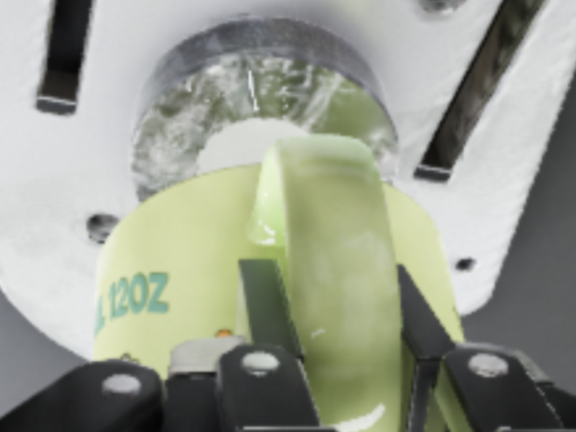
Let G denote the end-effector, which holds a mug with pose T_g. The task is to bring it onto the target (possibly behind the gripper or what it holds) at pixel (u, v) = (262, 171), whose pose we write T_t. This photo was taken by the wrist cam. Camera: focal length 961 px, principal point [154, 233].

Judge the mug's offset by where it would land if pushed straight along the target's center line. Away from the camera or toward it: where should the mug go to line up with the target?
Toward it
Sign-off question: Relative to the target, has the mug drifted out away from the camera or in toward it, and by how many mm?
Out away from the camera, 8.4 mm
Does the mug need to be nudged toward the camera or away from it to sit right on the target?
Toward it
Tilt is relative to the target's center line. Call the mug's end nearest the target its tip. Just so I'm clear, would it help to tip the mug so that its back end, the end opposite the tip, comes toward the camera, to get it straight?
Yes
